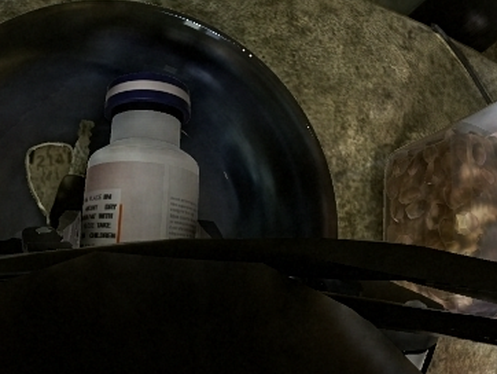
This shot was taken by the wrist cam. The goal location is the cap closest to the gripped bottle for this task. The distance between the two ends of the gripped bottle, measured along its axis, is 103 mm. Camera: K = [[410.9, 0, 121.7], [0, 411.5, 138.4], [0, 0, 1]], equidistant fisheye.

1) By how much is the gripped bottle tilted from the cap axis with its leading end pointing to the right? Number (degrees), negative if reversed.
0
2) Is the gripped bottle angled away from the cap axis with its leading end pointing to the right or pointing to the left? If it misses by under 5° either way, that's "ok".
ok
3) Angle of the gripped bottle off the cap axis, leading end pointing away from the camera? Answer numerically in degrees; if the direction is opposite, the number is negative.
0
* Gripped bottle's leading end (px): (146, 123)
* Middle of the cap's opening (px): (147, 116)
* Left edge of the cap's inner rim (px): (109, 114)
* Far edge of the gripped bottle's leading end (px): (145, 134)
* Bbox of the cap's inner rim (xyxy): [109, 101, 184, 130]
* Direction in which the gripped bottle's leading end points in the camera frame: [0.08, -0.94, 0.32]
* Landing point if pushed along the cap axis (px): (146, 118)
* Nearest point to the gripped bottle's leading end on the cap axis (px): (146, 122)
